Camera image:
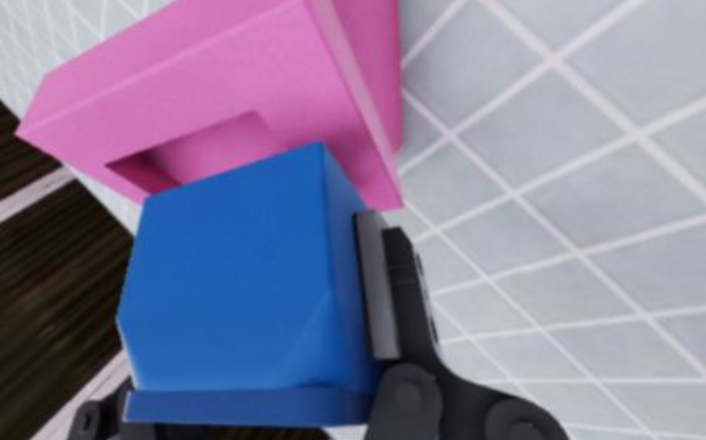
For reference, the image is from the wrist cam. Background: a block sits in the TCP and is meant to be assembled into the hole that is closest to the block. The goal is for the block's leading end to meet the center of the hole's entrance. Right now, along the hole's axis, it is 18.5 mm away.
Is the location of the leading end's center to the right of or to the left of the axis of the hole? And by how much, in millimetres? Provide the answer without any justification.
Right, 18.4 mm
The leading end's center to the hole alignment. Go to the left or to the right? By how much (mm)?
Left, 18.4 mm
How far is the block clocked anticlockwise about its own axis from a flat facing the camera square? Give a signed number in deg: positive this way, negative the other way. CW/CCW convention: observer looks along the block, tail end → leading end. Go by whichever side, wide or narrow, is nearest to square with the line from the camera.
29
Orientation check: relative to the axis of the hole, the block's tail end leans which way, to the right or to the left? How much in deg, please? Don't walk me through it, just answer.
0 degrees
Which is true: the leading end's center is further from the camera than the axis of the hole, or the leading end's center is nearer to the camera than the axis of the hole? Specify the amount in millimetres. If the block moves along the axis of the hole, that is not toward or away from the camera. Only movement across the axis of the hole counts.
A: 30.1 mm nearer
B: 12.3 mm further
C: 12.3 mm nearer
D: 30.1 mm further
C
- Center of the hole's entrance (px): (225, 185)
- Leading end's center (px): (273, 215)
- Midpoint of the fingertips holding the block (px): (271, 247)
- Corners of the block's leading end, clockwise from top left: (142, 197), (321, 139), (384, 231), (246, 258)
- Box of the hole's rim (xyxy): [102, 108, 331, 230]
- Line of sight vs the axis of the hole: 59 degrees
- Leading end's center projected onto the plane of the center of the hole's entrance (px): (274, 171)
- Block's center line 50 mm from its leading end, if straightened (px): (270, 377)
